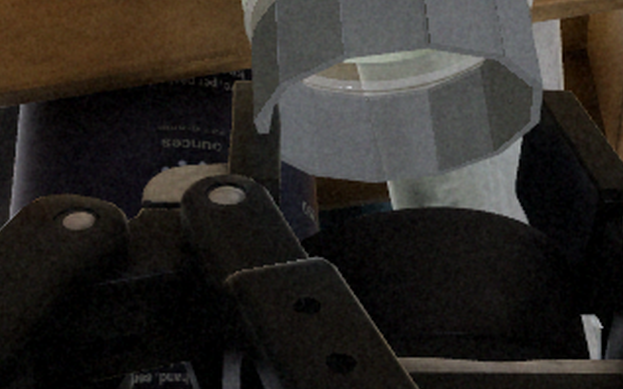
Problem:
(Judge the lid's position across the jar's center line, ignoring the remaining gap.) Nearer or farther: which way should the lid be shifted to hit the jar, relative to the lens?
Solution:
Nearer
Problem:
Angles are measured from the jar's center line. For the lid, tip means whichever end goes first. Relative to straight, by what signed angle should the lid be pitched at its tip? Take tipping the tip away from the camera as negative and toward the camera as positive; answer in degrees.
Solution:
+11.8°
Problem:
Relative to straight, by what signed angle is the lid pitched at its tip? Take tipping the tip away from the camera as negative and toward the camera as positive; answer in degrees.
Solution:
-11.8°
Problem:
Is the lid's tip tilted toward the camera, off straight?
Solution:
No.
